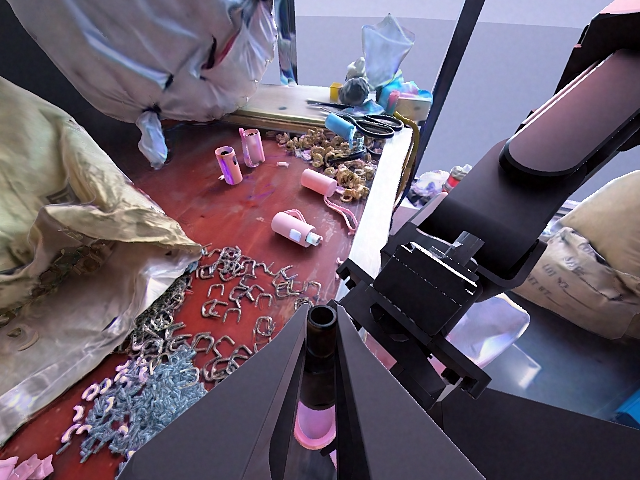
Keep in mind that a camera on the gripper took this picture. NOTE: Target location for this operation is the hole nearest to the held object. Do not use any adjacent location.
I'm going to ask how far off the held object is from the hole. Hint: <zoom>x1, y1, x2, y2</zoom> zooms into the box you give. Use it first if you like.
<zoom>220, 240, 460, 480</zoom>
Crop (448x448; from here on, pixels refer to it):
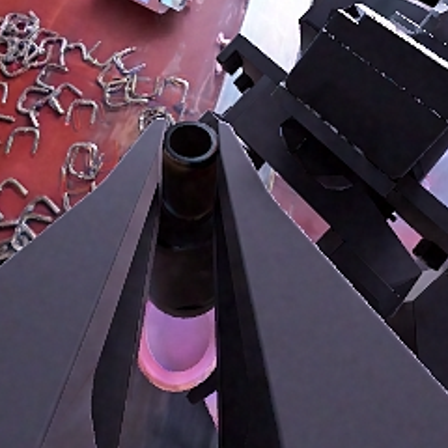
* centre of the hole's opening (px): (177, 325)
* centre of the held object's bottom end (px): (184, 267)
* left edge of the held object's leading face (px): (139, 266)
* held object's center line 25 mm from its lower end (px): (187, 214)
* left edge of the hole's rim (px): (134, 325)
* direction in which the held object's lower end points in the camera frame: [-0.03, 0.88, 0.47]
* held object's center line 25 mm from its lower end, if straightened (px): (185, 253)
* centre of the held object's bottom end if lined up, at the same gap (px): (176, 323)
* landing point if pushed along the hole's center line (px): (184, 277)

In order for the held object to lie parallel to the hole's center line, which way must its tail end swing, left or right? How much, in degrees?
1° left

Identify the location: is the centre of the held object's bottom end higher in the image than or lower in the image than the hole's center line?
higher

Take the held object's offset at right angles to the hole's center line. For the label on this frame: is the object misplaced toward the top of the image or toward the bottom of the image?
Top

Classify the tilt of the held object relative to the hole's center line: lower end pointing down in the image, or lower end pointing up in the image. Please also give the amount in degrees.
22° down
